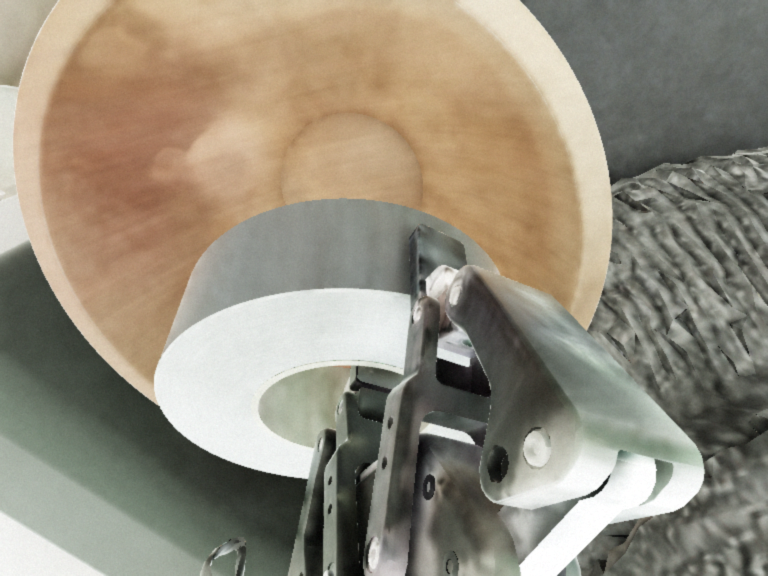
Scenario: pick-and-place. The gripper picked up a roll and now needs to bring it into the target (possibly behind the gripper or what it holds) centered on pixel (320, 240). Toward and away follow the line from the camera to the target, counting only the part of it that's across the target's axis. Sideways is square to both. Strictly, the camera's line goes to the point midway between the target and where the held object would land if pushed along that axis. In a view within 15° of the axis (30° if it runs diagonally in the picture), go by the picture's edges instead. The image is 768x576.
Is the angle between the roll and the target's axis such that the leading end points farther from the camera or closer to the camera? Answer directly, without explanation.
Closer
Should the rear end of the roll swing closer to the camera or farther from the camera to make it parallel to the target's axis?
Closer
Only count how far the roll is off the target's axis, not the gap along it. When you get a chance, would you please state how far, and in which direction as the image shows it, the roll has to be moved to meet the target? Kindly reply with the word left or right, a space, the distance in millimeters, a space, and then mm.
left 35 mm
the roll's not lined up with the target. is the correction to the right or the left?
to the left
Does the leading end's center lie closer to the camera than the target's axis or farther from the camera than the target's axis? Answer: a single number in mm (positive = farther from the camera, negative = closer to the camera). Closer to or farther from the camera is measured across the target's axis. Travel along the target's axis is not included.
3
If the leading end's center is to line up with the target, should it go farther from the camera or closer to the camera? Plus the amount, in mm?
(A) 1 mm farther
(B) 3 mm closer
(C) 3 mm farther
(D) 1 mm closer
B
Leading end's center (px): [350, 326]
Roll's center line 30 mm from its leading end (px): [348, 377]
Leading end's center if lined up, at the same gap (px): [287, 293]
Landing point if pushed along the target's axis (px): [369, 267]
